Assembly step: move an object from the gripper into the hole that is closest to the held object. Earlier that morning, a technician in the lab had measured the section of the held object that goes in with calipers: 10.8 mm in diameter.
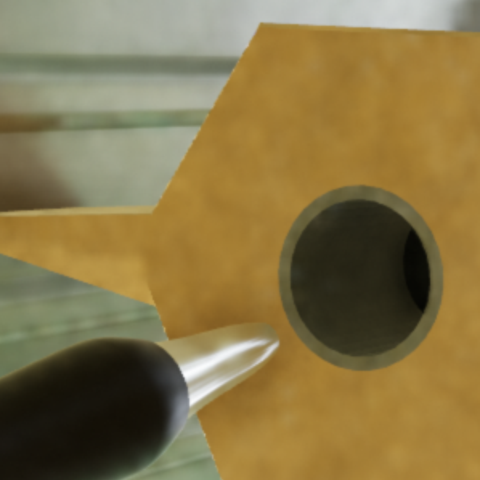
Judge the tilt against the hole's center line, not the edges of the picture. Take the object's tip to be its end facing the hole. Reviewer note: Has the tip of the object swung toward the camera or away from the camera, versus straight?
The tip has swung 5.4° toward the camera.

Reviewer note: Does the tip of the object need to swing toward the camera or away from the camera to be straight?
The tip needs to swing 5.4° away from the camera.

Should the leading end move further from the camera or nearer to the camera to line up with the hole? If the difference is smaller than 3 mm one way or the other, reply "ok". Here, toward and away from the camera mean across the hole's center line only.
ok

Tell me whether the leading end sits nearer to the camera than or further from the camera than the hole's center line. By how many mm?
0.1 mm nearer

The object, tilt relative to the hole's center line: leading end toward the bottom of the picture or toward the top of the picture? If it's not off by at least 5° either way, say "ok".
Up

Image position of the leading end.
[266, 339]

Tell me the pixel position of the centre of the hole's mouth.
[358, 278]

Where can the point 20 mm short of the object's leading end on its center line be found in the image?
[113, 405]

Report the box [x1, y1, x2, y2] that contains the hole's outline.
[290, 199, 430, 356]

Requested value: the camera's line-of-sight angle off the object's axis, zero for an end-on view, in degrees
38.7

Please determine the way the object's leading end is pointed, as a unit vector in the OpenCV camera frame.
[0.66, -0.28, 0.70]

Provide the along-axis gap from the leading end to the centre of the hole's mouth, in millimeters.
16.8

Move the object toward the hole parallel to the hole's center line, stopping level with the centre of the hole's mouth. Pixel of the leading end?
[365, 321]

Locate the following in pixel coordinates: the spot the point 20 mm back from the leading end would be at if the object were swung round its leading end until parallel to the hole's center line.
[124, 364]
